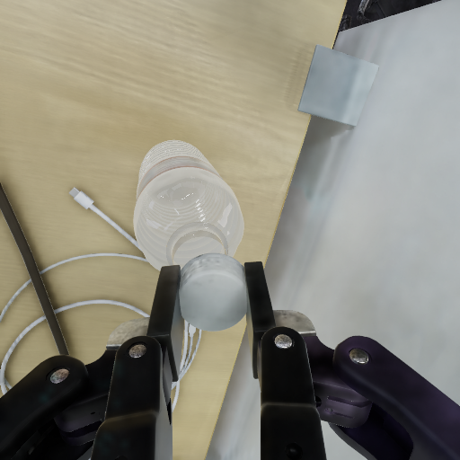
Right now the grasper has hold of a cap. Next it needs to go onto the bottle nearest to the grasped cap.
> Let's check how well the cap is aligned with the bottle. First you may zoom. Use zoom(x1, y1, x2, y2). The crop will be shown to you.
zoom(110, 180, 270, 340)
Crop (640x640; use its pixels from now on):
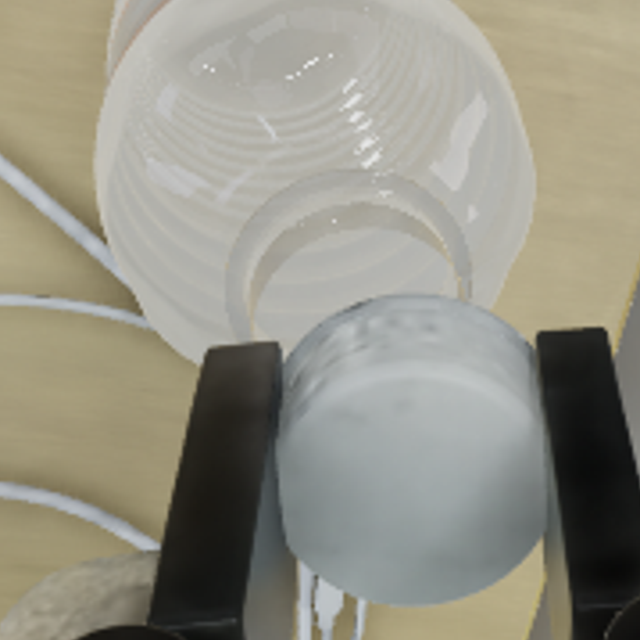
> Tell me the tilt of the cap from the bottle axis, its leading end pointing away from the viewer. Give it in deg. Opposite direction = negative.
2
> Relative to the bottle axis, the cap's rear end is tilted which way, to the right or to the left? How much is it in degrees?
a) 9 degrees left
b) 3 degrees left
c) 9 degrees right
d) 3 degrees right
a
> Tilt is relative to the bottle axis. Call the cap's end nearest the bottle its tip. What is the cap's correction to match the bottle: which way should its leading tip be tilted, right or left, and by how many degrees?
Left, 9 degrees
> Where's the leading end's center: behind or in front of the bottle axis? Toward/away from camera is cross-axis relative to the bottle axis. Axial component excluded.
In front
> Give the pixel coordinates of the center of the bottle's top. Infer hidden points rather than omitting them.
[353, 300]
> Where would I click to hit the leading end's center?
[413, 422]
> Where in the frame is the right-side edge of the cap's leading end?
[554, 389]
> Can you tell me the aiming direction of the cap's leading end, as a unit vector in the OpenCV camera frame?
[-0.05, -0.38, 0.92]
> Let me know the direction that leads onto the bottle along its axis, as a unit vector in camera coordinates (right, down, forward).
[-0.21, -0.37, 0.90]
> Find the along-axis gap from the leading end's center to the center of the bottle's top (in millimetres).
32
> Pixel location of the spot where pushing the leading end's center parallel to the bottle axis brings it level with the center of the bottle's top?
[369, 285]
